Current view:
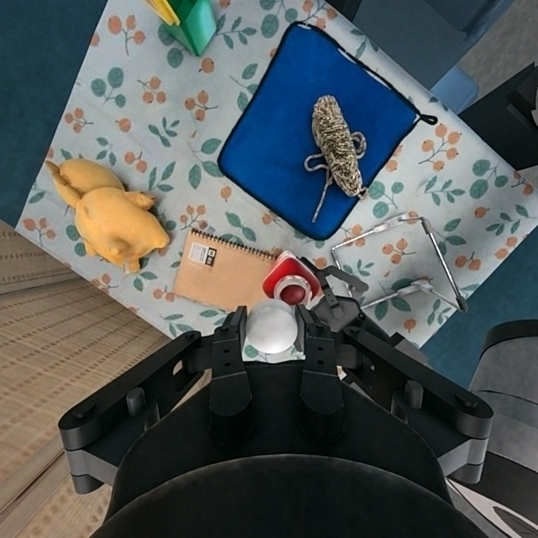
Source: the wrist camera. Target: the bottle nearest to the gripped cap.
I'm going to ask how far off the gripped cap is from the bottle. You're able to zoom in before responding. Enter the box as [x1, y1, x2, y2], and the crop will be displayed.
[190, 240, 320, 370]
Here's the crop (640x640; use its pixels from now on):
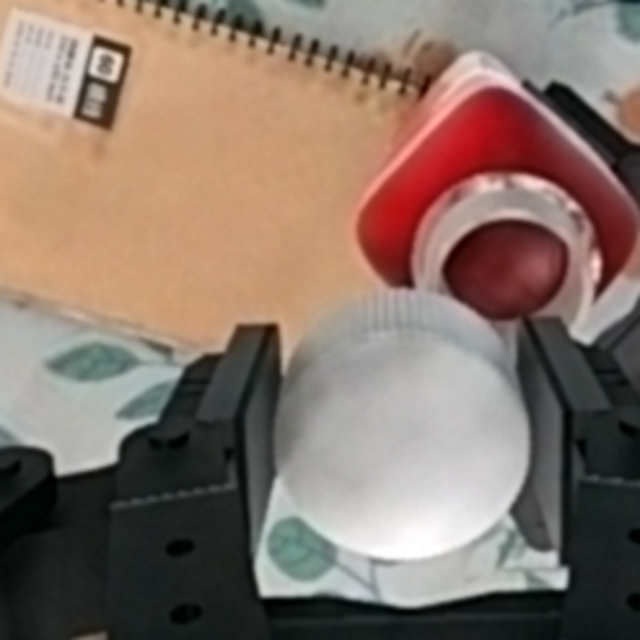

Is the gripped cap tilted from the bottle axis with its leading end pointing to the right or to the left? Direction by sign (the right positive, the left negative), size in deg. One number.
-3.1

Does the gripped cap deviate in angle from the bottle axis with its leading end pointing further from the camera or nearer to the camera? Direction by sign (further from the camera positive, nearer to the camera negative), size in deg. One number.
-5.3

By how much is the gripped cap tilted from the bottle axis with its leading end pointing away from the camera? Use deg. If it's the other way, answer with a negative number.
-5.3

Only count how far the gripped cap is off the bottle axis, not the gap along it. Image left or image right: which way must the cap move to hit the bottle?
Image right

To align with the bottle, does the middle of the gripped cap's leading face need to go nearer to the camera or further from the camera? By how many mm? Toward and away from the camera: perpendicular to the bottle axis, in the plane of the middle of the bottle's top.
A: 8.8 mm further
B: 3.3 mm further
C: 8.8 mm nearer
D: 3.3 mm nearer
C
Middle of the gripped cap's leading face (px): (400, 397)
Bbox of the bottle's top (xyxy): [429, 209, 593, 366]
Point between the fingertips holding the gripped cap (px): (400, 387)
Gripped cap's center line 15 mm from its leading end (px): (401, 447)
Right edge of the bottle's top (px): (594, 285)
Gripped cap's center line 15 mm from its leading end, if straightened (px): (395, 439)
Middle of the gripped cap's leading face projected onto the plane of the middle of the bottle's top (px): (406, 335)
